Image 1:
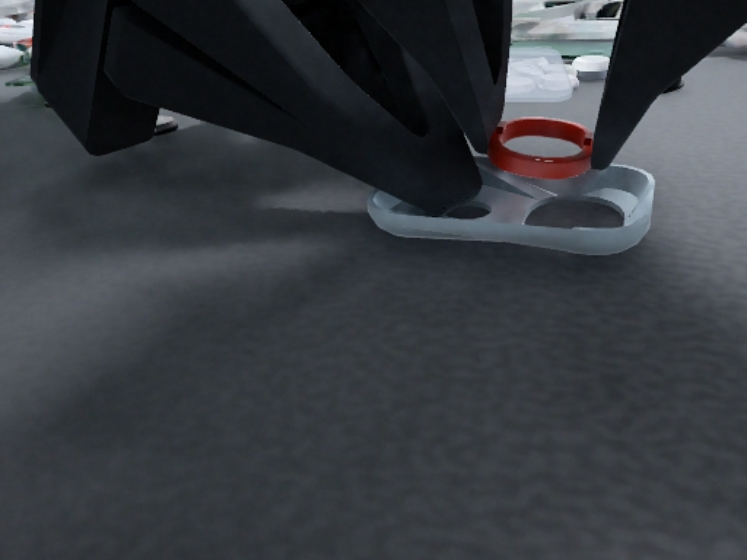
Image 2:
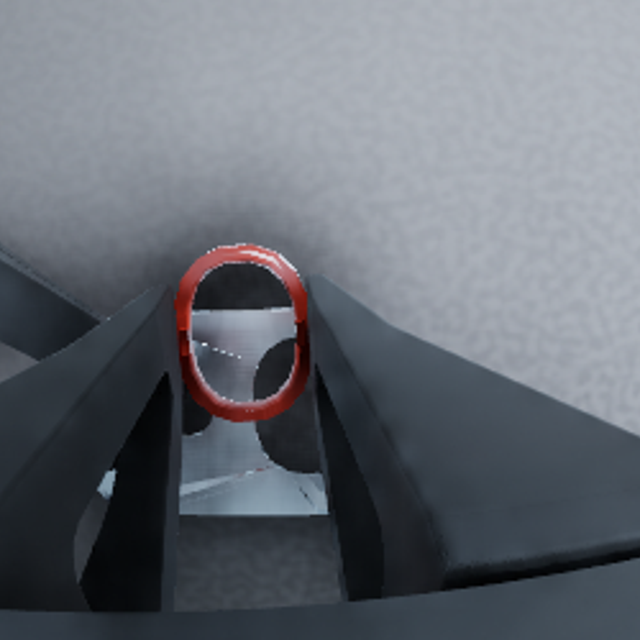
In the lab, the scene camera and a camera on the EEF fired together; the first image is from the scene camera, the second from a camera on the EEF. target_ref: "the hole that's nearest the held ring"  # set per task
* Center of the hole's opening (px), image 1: (510, 189)
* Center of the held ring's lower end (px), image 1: (541, 155)
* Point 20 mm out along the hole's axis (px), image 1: (513, 88)
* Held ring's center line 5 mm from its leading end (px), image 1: (544, 132)
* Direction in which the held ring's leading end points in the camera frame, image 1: [-0.03, 0.87, 0.50]
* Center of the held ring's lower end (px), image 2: (243, 332)
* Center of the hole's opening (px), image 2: (230, 417)
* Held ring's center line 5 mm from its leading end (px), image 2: (242, 337)
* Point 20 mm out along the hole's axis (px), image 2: (210, 454)
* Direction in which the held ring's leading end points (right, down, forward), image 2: [-0.02, -0.10, 0.99]
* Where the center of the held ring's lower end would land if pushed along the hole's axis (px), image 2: (245, 329)
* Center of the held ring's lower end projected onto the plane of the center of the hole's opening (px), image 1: (540, 166)

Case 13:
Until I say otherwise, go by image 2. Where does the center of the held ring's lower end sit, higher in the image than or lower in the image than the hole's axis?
Higher

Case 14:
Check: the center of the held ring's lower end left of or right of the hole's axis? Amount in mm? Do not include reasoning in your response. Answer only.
Right, 3 mm

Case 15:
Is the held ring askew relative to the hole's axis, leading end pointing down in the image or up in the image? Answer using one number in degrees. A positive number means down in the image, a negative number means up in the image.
-1

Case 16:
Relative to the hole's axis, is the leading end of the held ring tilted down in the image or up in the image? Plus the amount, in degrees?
Up, 1 deg

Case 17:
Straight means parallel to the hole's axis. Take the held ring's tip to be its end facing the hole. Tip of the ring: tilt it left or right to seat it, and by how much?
Right by 5°

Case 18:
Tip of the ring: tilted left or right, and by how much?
Left by 5°
